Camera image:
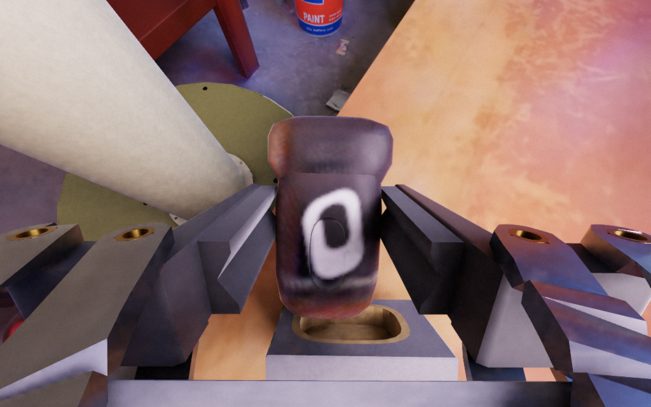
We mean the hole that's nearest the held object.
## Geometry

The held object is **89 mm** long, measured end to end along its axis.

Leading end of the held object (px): (325,310)
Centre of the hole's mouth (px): (349,320)
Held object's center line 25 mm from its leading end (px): (327,260)
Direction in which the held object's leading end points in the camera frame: [-0.03, 0.99, 0.10]
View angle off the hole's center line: 57 degrees
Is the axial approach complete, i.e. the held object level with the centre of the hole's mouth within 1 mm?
Yes
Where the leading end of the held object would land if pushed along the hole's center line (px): (325,311)
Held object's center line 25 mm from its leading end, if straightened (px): (326,260)
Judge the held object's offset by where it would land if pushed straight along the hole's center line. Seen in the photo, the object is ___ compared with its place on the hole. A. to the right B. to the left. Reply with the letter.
B
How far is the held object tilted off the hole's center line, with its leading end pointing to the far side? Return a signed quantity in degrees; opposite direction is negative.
1
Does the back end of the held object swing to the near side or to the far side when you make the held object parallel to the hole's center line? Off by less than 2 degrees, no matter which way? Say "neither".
neither
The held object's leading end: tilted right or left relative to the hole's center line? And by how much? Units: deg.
Left, 1 degree
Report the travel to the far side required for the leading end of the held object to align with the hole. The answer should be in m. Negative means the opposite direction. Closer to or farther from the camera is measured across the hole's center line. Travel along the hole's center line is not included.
-0.0061
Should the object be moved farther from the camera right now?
No
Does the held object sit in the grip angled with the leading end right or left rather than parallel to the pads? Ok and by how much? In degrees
Left, 1 degree
